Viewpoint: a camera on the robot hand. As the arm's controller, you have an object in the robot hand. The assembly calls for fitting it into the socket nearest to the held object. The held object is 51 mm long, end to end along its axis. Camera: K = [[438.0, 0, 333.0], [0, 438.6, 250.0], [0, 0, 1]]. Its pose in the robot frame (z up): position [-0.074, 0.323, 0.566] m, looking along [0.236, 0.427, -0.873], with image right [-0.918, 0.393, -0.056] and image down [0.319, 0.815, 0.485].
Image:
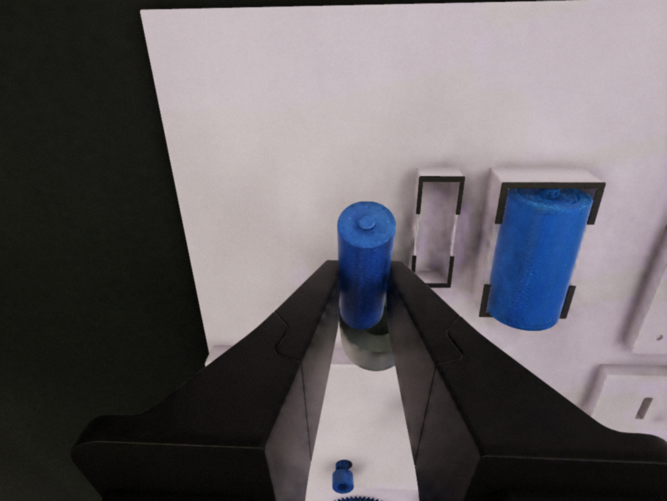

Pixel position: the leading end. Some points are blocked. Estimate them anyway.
(361, 310)
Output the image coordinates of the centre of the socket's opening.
(377, 313)
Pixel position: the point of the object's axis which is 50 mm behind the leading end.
(365, 222)
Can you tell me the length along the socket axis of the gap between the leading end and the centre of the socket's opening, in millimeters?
4 mm
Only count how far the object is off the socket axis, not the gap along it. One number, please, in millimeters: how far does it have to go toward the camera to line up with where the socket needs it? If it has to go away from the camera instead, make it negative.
-1 mm
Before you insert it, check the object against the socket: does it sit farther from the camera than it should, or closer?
Closer
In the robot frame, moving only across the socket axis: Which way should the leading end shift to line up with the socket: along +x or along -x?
-x
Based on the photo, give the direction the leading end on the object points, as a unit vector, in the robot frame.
[0.34, 0.82, -0.47]
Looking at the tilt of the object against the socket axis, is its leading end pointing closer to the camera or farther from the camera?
Closer
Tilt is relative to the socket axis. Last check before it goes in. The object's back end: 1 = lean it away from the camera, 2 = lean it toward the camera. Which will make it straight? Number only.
2
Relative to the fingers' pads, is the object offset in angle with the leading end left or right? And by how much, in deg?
0°
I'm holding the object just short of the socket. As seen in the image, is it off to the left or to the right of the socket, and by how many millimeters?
To the left, 6 mm
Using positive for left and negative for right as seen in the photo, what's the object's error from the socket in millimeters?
+6 mm
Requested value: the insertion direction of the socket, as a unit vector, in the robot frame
[0.31, 0.77, -0.56]
